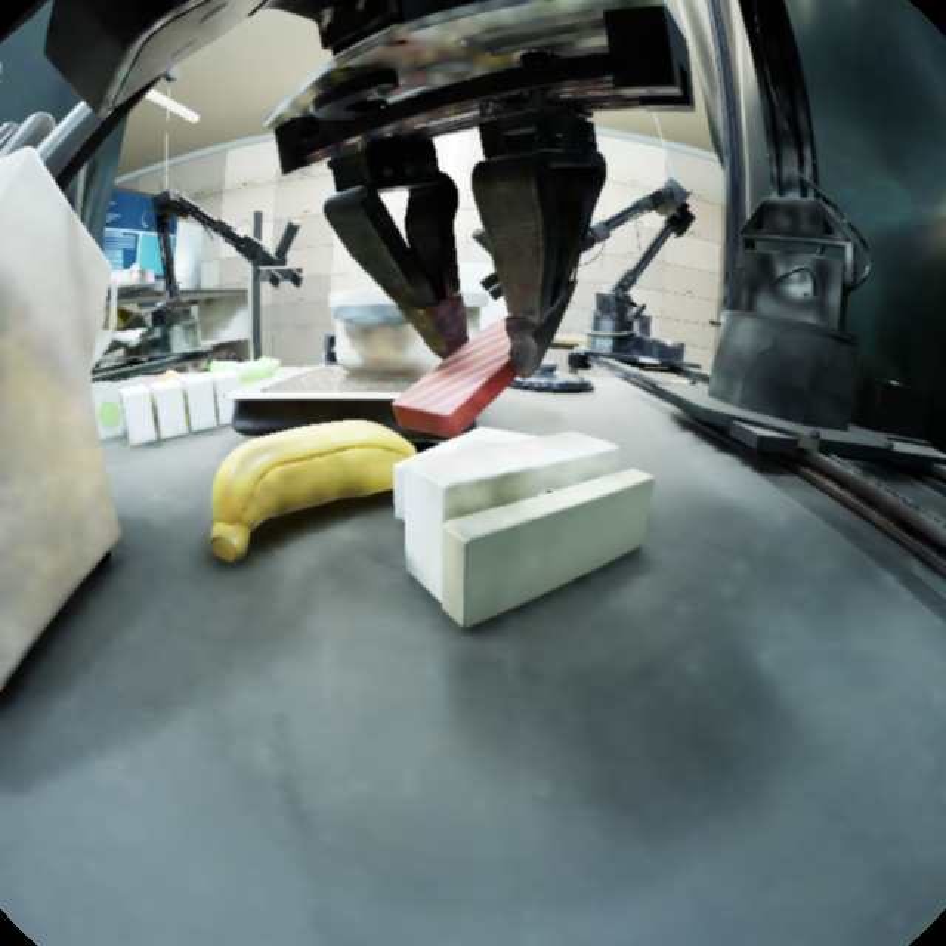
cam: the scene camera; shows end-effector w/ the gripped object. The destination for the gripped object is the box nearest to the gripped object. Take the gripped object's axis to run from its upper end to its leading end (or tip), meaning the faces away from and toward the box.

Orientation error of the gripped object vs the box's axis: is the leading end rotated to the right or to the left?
Right

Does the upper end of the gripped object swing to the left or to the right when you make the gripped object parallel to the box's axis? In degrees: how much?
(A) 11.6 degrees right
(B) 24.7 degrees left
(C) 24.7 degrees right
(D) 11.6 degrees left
A

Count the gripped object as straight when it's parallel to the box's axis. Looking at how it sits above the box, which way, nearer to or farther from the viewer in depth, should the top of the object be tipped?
Away from the viewer

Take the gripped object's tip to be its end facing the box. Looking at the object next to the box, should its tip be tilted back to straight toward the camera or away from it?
Its tip should be tilted back toward the camera.

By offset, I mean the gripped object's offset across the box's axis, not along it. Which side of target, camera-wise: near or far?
Near.

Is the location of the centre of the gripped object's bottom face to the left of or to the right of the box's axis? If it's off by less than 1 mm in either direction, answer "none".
none

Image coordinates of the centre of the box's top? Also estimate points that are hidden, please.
(480, 446)

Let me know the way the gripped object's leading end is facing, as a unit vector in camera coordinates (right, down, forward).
[0.18, 0.75, 0.64]

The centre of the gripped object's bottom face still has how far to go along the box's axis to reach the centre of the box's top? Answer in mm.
29 mm

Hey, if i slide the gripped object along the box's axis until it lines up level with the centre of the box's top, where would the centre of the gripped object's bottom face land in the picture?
(481, 449)
